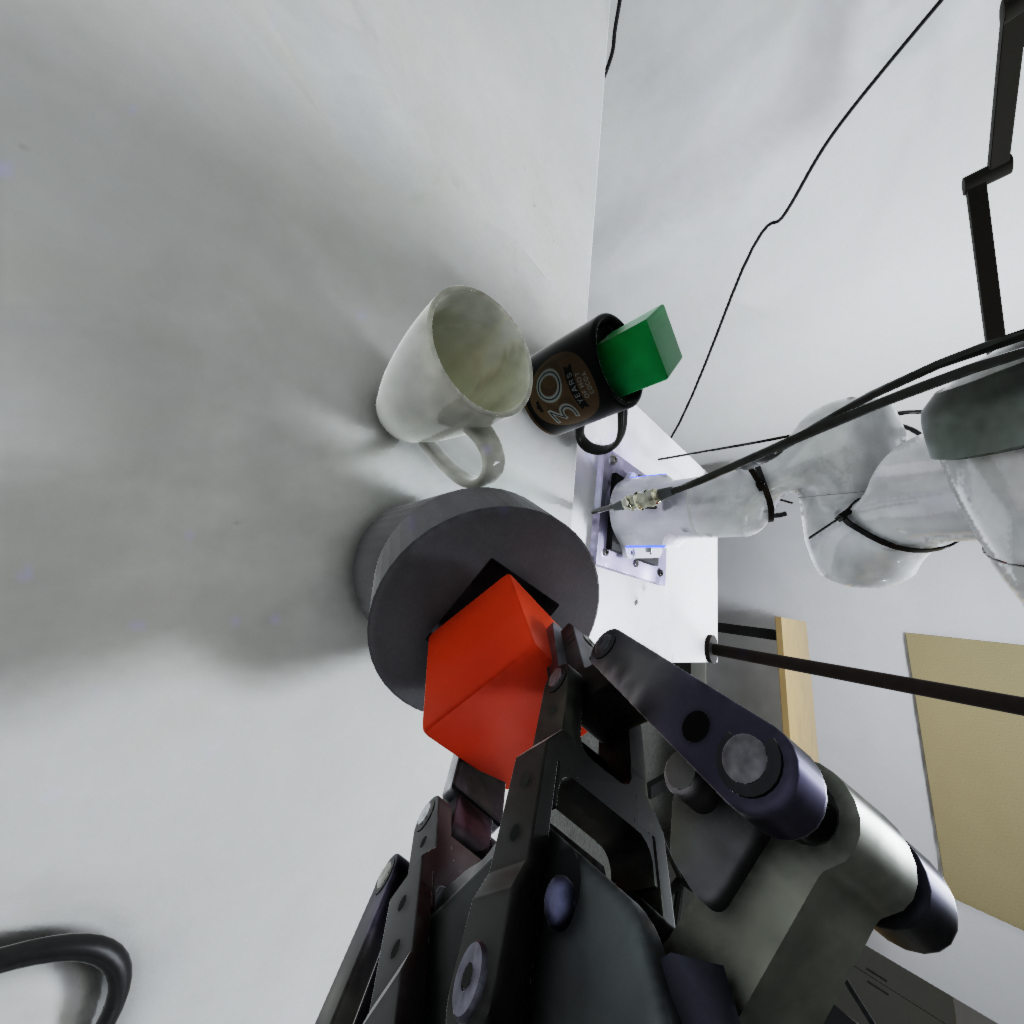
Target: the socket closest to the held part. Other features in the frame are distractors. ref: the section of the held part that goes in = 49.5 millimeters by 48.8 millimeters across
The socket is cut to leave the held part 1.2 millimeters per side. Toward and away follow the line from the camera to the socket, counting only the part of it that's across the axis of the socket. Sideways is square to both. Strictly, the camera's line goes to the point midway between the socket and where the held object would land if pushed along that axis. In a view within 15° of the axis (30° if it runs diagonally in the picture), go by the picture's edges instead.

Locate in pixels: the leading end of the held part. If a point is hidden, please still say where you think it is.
[499, 633]
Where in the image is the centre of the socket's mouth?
[496, 621]
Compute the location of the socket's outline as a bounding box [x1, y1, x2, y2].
[424, 557, 559, 677]
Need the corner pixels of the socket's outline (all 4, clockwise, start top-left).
[491, 557], [559, 604], [500, 677], [424, 639]
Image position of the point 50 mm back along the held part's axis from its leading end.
[519, 724]
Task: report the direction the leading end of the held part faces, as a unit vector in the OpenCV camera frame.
[-0.18, -0.31, 0.93]
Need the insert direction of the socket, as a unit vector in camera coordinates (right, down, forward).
[-0.31, -0.27, 0.91]
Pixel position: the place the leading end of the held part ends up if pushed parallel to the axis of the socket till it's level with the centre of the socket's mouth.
[495, 625]
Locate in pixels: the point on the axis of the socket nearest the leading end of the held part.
[500, 629]
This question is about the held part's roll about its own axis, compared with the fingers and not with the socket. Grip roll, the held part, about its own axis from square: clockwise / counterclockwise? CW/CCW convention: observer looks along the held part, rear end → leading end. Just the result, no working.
clockwise
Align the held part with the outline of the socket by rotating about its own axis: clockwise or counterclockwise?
counterclockwise
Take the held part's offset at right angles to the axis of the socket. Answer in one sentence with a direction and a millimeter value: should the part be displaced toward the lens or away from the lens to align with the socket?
It should be displaced 2.0 mm toward the lens.
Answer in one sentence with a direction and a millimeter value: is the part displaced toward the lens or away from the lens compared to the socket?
It is displaced 2.0 mm away from the lens.
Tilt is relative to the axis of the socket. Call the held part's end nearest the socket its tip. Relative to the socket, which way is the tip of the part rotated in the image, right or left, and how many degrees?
Right, 8 degrees
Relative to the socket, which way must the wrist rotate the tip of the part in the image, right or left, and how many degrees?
Left, 8 degrees
